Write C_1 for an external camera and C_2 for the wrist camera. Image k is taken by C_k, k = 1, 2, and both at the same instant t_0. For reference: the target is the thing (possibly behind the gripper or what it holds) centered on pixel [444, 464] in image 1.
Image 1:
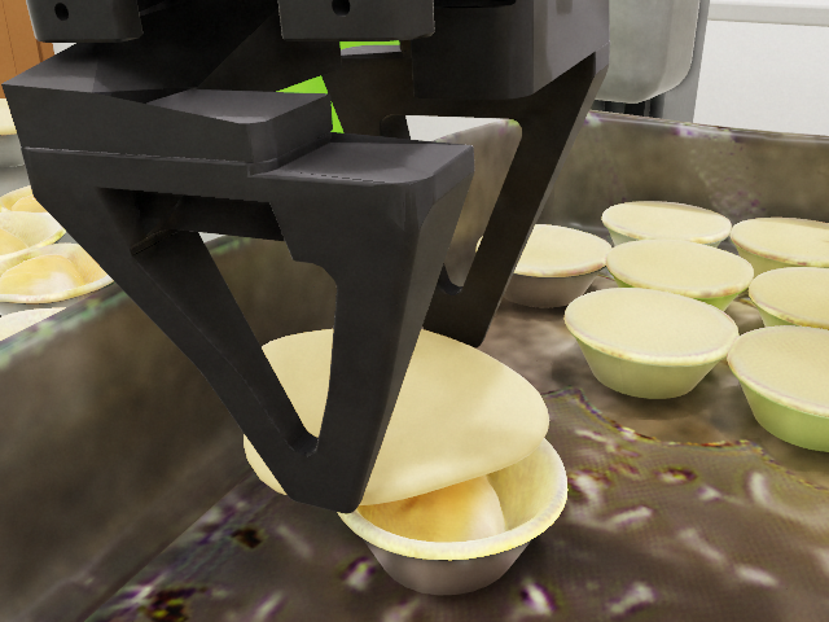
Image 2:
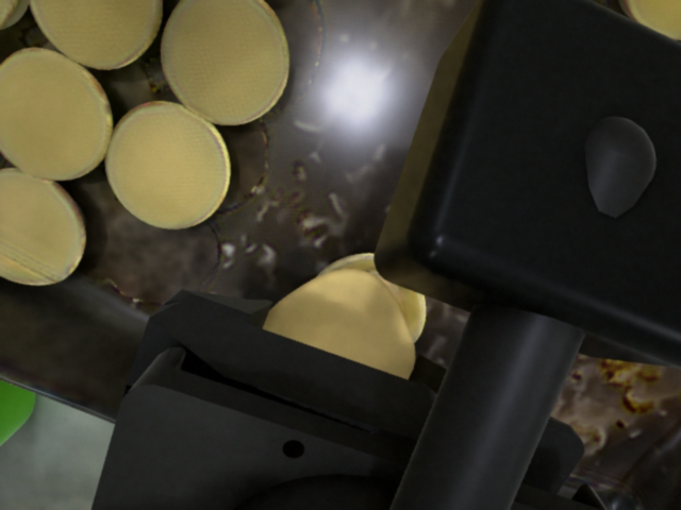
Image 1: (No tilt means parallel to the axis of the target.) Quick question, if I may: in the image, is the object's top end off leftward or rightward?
It is off 3° leftward.
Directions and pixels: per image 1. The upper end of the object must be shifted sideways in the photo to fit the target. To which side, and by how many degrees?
Right, 3°
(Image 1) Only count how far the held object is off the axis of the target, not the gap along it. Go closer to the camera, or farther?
Closer.
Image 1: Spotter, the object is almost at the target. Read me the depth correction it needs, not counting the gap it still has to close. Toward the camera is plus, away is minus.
+11 mm
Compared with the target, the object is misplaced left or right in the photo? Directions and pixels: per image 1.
Left
